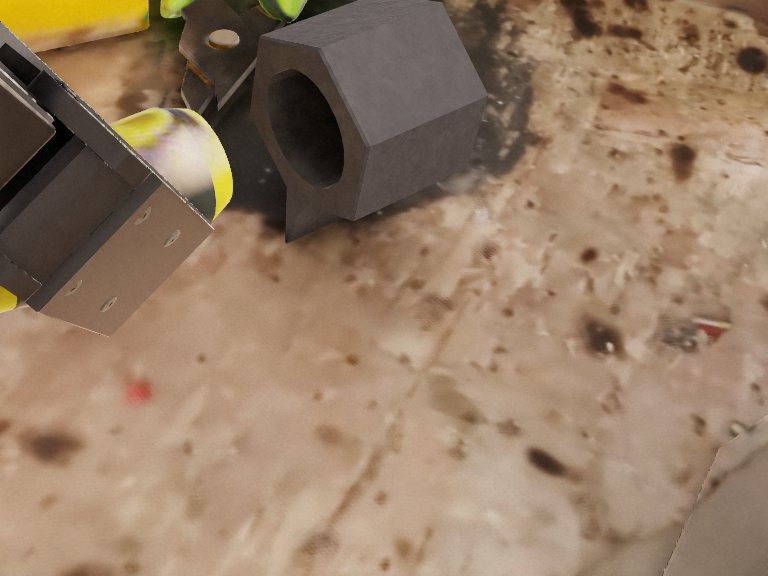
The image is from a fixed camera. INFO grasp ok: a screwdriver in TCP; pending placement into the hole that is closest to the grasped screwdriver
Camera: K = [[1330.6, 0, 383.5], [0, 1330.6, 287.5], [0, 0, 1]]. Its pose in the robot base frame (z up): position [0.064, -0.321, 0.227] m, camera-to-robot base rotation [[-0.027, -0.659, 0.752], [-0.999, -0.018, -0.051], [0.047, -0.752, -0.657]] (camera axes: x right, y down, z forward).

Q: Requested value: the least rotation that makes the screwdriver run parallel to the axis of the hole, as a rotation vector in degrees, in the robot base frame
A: [1, 1, 0]
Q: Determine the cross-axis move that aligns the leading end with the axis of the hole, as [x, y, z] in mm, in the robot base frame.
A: [0.9, 0.7, -4.1]
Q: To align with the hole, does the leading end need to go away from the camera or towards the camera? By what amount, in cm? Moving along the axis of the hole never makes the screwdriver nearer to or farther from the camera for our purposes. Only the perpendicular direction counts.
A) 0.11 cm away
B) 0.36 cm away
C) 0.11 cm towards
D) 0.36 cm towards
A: B
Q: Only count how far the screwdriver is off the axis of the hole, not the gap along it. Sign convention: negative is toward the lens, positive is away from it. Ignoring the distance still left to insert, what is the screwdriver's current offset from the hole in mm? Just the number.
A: -3.6
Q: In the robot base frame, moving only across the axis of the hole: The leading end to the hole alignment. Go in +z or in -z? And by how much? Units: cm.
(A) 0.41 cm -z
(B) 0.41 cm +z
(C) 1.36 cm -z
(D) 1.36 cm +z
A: A
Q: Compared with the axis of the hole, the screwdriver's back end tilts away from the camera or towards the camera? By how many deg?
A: 1 deg away
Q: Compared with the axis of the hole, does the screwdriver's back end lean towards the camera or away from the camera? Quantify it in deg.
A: 1 deg away
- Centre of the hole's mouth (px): (304, 129)
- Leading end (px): (210, 154)
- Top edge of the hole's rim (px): (280, 69)
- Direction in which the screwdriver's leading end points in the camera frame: [0.77, -0.41, 0.49]
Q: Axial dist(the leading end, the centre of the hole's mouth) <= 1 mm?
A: No
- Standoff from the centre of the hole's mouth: 2.27 cm
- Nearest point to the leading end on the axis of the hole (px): (207, 169)
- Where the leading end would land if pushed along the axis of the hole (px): (308, 114)
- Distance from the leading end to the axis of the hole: 0.43 cm
